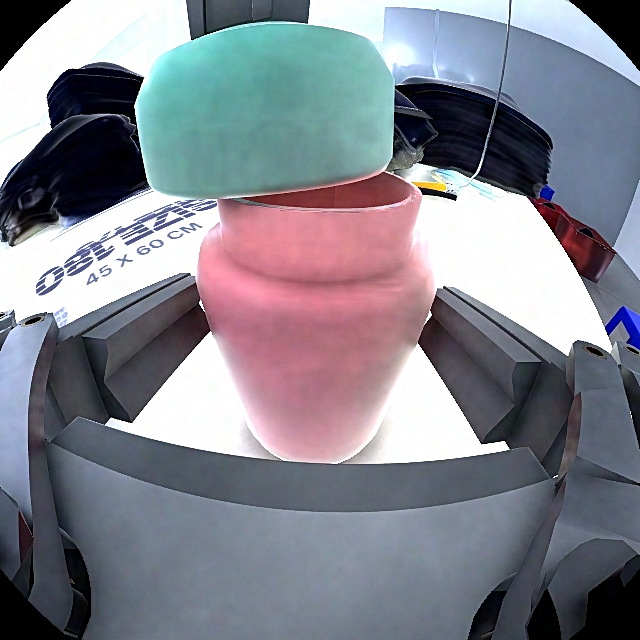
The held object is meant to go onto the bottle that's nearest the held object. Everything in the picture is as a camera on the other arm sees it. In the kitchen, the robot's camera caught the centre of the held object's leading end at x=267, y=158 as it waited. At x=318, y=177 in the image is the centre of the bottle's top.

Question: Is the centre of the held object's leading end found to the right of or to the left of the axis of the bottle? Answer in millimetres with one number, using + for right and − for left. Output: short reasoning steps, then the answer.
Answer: Leading end at x=267, y=158, bottle at x=318, y=177
Gap along the axis ≈ 3.9 mm
Pushed straight on, it lands at x=267, y=170
Its miss has a component of 50.7 px left
Scale that way ≈ 3.4 px/mm
Offset = 50.7 / 3.4 = 14.9 mm
Final answer: -14.9
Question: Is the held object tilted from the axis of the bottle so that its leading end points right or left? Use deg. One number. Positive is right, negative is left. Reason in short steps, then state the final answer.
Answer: Leading end at x=267, y=158
30 mm back along its center line: x=260, y=65
If it were straight, that would be at x=266, y=65
The difference has a component of 4.7 px left
At about 3.57 px/mm, that's 4.7 / 3.57 = 1.3 mm
Its top leans asin(1.3 / 30) = 2° that way, so its leading end points right
Final answer: +2
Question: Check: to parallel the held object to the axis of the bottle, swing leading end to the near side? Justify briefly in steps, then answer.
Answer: Leading end at x=267, y=158
30 mm back along its center line: x=260, y=65
If it were straight, that would be at x=266, y=65
The difference has a component of 1.0 px to the near side
At about 0.59 px/mm, that's 1.0 / 0.59 = 1.7 mm
Its top leans asin(1.7 / 30) = 3° that way, so its leading end points to the far side
Final answer: yes
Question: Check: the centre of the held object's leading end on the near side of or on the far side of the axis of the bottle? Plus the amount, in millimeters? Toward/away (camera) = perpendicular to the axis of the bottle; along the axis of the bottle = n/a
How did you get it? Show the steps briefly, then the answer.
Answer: Leading end at x=267, y=158, bottle at x=318, y=177
Gap along the axis ≈ 3.9 mm
Pushed straight on, it lands at x=267, y=170
Its miss has a component of 7.9 px to the far side
Scale that way ≈ 0.72 px/mm
Offset = 7.9 / 0.72 = 11.0 mm
Final answer: far side, 11.0 mm
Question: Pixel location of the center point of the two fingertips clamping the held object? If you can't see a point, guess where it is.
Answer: x=251, y=24
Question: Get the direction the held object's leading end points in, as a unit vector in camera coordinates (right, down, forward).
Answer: [0.01, 0.69, 0.72]
